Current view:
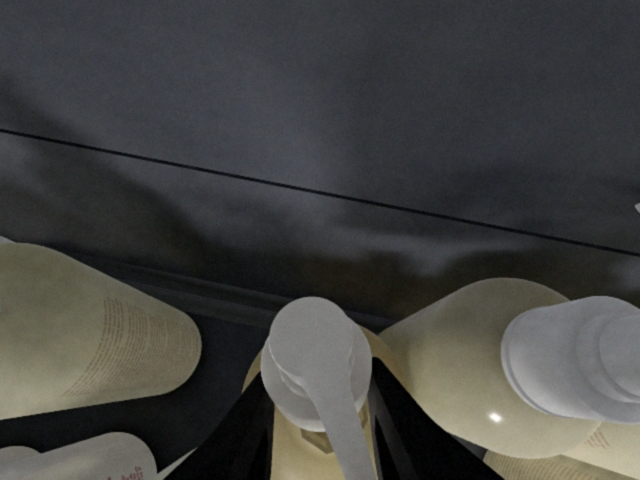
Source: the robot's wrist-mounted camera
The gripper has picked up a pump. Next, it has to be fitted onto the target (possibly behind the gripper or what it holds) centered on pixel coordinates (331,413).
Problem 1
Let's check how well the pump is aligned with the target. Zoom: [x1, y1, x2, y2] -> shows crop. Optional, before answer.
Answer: [210, 260, 430, 480]
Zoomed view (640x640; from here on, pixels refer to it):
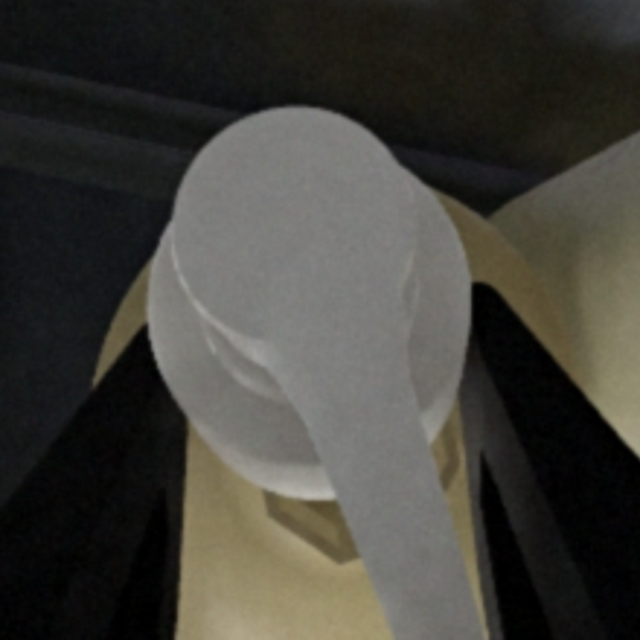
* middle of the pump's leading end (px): (319, 341)
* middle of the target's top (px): (354, 445)
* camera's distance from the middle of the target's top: 13.8 cm
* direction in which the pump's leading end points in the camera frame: [0.05, 0.53, 0.85]
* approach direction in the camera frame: [-0.03, 0.33, 0.94]
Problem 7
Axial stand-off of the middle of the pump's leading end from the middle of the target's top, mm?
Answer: Can't tell exactly when looking along the axis: roughly 5 to 20 mm. A look from the side would settle it.
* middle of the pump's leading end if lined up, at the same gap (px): (364, 461)
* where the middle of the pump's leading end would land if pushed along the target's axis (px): (315, 339)
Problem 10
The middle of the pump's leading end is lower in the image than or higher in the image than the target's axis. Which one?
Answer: higher
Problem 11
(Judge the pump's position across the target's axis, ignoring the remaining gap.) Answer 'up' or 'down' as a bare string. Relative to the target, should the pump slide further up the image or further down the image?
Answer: down
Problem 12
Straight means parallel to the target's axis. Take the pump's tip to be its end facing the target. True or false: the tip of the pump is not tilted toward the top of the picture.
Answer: True
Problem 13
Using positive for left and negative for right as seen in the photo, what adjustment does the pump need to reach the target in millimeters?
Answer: -4.5 mm
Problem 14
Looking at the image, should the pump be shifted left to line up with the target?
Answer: No
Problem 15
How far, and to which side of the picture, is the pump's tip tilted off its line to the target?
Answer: 5° to the right
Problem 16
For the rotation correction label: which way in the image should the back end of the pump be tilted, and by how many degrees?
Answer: Right, 5°
